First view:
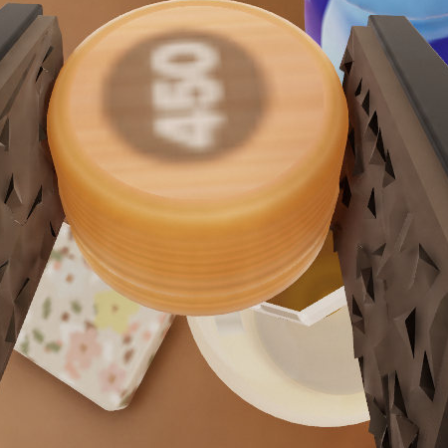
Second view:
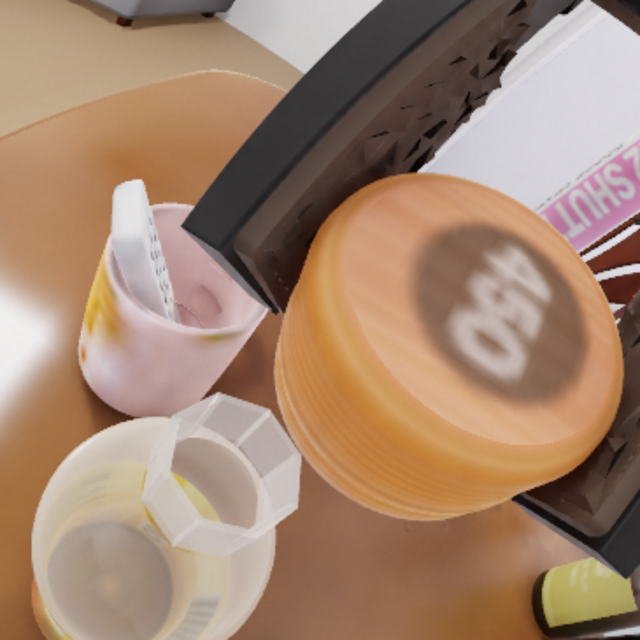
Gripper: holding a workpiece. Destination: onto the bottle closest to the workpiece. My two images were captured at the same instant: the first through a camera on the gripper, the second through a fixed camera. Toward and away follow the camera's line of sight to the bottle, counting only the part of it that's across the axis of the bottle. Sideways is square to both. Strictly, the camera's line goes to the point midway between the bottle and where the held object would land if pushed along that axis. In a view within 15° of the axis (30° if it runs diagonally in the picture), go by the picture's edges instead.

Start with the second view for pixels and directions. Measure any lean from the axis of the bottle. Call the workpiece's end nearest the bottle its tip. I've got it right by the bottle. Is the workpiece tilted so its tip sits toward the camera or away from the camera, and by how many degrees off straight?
Tip away from the camera, 21.5°
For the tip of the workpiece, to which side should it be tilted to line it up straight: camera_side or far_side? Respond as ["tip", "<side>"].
["tip", "camera_side"]
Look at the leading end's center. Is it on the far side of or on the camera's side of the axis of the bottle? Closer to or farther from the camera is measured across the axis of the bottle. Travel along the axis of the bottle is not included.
far side
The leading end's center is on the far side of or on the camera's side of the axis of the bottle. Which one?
far side
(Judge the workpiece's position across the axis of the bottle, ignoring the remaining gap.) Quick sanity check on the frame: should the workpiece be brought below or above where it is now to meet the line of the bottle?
Above
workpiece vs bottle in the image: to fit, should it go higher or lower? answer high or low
high
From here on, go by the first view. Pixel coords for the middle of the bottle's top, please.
(289, 239)
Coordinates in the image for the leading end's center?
(200, 193)
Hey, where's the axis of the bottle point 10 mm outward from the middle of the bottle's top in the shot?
(282, 228)
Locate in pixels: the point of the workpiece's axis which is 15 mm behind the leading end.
(197, 115)
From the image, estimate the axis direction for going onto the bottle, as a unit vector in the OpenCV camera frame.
[0.22, 0.31, 0.92]
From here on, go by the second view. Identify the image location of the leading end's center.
(414, 381)
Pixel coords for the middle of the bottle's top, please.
(236, 462)
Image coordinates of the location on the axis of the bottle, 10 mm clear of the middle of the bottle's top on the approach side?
(261, 439)
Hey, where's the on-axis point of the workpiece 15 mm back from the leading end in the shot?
(475, 318)
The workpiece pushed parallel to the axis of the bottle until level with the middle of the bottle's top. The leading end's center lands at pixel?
(266, 486)
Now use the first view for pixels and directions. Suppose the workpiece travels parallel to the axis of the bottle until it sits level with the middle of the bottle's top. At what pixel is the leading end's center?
(250, 243)
